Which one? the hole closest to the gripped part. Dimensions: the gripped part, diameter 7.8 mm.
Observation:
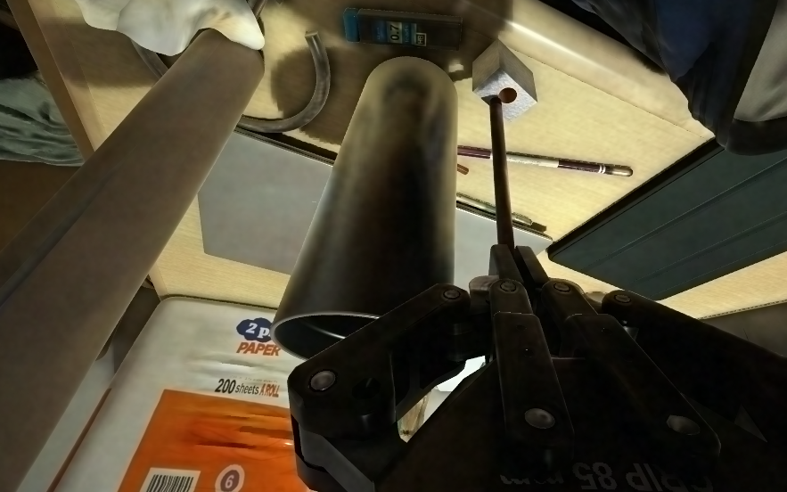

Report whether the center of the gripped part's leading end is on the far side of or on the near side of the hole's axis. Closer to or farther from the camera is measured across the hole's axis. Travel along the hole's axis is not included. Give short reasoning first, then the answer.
Leading end at (495, 101), hole at (507, 95)
Gap along the axis ≈ 2.0 mm
Pushed straight in, it lands at (495, 99)
Its miss has a component of 2.2 px to the far side
Scale that way ≈ 1.33 px/mm
Offset = 2.2 / 1.33 = 1.7 mm
Final answer: Far side
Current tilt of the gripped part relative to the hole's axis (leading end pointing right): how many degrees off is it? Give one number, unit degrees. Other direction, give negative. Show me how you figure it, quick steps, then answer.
Leading end at (495, 101)
50 mm back along its center line: (499, 158)
If it were straight, that would be at (497, 154)
The difference has a component of 1.4 px right
At about 1.8 px/mm, that's 1.4 / 1.8 = 0.8 mm
Its back end leans asin(0.8 / 50) = 1° that way, so its leading end points left
Final answer: -1
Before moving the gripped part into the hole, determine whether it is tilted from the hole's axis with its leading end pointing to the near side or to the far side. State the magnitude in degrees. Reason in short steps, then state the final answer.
If it were straight, the gripped part would be seen about 35° from end-on
It's seen about 39° from end-on
Its back end leans 39 - 35 = 4° to the far side, so its leading end points to the near side
Final answer: Near side, 4 degrees
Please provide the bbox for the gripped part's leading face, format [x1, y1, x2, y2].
[489, 96, 501, 105]
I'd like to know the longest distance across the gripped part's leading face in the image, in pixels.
12 px
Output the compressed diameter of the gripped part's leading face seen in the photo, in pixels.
10 px
